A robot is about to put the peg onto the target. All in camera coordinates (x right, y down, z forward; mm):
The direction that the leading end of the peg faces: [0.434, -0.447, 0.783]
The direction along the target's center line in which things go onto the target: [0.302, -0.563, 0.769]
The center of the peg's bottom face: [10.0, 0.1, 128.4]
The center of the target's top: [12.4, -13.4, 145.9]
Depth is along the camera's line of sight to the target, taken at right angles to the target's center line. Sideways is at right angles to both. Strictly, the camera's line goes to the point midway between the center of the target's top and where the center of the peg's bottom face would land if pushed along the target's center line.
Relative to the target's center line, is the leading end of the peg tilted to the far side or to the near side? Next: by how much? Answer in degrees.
Far side, 3°

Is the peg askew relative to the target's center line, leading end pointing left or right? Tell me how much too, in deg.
Right, 10°

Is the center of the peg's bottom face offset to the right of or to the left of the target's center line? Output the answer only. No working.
Right
